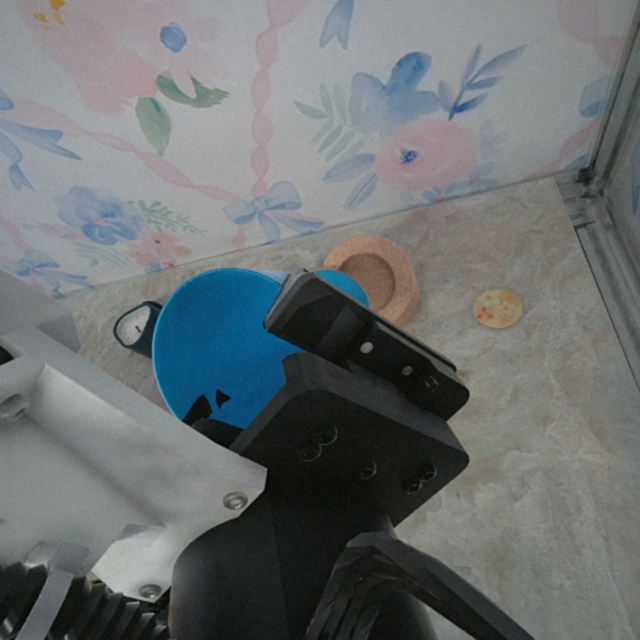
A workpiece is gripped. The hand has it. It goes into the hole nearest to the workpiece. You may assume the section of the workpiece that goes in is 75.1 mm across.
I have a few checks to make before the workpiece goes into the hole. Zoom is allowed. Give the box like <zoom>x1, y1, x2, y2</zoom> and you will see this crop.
<zoom>80, 160, 440, 520</zoom>
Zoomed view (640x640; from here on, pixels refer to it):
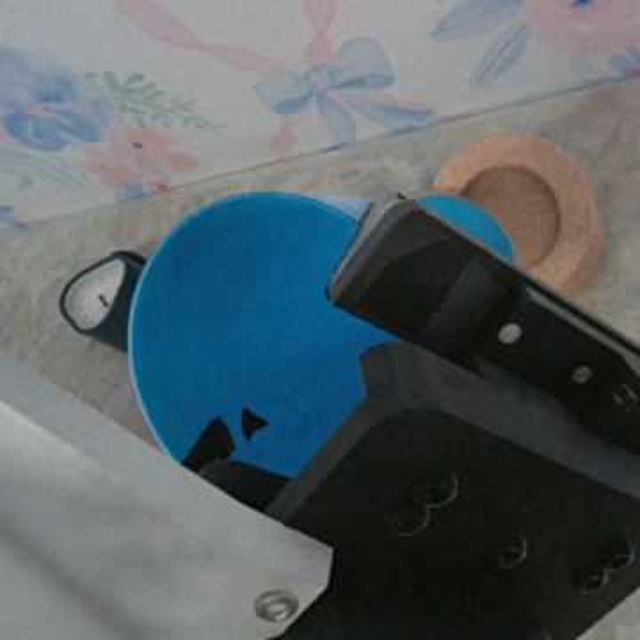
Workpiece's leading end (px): (439, 273)
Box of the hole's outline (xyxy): [452, 164, 560, 274]
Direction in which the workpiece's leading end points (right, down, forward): [0.27, -0.14, 0.95]
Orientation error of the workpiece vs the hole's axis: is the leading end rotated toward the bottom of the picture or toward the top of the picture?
Down
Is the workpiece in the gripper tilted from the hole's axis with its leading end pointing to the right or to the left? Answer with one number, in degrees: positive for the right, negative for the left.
-5
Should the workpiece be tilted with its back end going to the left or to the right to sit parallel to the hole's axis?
Left
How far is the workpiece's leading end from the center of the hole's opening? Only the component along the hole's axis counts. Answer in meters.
Can't tell exactly from nearly end-on: roughly 0.154 to 0.202 m. A side view would help.
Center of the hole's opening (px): (505, 220)
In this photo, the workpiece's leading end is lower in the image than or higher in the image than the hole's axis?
Lower
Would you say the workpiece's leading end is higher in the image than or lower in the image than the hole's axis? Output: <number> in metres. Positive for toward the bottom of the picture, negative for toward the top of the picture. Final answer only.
0.009
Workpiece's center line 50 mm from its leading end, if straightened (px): (399, 294)
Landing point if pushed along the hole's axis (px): (513, 233)
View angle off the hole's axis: 15°
